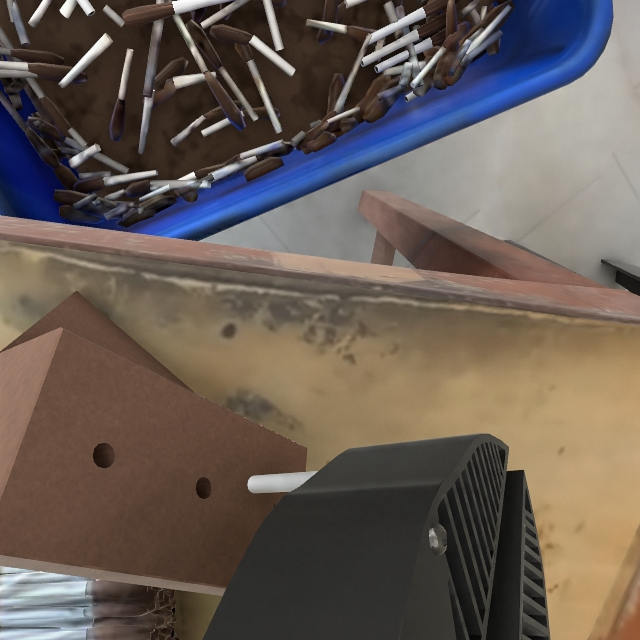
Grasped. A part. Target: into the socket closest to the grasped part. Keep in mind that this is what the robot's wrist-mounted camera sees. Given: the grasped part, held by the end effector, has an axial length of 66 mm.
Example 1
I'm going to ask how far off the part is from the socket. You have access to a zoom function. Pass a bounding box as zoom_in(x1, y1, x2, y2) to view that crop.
zoom_in(180, 440, 330, 590)
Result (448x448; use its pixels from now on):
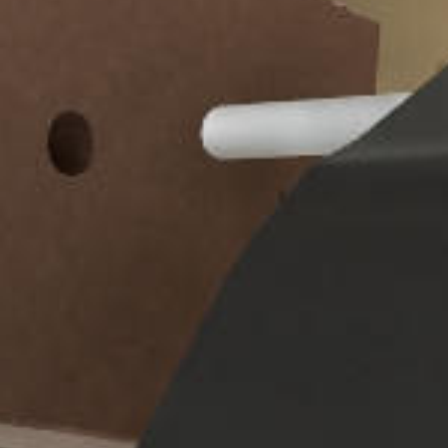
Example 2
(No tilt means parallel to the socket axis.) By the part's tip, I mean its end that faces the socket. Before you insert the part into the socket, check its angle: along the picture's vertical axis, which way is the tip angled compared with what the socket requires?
Up
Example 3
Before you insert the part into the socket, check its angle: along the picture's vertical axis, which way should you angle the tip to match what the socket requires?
Down
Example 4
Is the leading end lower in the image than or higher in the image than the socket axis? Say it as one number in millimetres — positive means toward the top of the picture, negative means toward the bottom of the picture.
-0.5
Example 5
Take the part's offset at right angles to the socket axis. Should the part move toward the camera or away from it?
toward
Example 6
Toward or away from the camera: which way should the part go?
Toward the camera
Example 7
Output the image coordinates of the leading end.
(218, 132)
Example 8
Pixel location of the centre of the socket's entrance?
(71, 143)
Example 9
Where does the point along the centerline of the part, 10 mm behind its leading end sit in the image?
(299, 127)
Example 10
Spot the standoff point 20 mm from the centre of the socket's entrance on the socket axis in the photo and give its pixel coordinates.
(227, 125)
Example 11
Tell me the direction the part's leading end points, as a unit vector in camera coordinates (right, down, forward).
[-0.80, 0.22, 0.56]
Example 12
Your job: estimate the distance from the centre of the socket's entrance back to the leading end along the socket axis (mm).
16.3
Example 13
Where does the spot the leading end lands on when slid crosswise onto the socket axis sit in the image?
(197, 129)
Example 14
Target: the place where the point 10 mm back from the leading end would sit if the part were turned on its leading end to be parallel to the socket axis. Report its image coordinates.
(302, 123)
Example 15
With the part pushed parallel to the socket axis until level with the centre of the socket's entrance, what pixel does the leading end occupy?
(92, 146)
